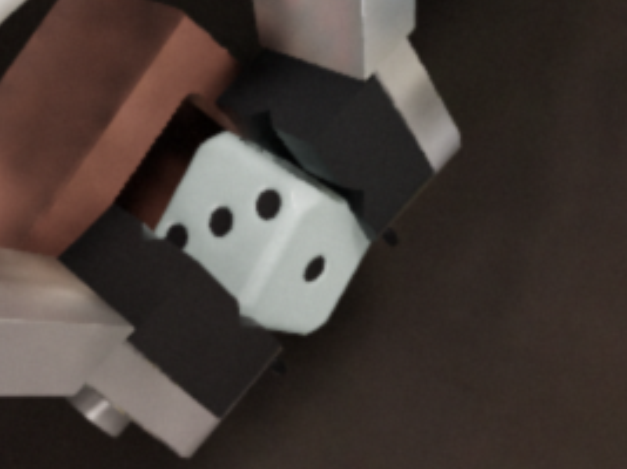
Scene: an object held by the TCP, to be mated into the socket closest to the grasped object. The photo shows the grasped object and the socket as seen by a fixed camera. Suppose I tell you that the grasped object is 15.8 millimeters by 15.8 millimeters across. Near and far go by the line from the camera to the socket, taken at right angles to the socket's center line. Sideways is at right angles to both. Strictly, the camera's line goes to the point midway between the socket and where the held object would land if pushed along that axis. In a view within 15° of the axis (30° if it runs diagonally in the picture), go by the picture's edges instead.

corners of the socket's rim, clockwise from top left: [191, 87], [284, 162], [208, 274], [106, 211]
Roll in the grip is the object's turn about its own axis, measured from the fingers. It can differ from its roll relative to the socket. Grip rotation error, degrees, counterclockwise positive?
+23°
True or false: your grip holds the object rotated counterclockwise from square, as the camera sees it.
True
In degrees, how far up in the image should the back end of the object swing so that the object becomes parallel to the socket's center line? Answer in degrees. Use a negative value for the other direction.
4
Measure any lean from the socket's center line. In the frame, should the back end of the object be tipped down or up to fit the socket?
up
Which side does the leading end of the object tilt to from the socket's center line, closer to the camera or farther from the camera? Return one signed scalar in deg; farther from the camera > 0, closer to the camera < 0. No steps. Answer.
-14
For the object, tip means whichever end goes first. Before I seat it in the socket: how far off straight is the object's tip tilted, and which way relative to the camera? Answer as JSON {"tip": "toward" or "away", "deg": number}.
{"tip": "toward", "deg": 14}
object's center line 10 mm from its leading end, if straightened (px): [269, 230]
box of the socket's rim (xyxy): [106, 87, 284, 274]
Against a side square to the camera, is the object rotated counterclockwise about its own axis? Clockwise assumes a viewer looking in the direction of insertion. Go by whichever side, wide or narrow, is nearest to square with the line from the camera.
yes
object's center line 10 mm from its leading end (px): [278, 244]
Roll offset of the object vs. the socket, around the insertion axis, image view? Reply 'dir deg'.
ccw 12
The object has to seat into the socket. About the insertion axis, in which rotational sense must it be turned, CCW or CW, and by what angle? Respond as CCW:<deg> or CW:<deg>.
CW:12
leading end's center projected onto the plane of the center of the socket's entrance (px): [196, 189]
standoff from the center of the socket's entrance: 5 mm
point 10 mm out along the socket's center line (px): [247, 212]
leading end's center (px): [219, 202]
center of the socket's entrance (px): [200, 185]
